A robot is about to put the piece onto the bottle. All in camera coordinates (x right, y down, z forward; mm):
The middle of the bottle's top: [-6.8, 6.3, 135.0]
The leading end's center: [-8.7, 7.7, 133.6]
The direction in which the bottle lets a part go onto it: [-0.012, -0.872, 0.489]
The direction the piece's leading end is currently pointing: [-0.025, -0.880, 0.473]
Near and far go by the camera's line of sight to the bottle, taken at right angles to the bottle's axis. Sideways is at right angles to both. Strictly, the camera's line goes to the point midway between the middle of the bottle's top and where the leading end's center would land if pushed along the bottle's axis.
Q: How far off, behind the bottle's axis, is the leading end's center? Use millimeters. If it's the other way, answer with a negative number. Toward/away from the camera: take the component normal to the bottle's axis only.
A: -0.4
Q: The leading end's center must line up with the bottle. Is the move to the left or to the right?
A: Right
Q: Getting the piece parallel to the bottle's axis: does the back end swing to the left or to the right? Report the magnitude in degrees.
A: Left, 1°
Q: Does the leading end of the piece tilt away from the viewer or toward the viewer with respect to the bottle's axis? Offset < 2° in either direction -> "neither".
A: neither
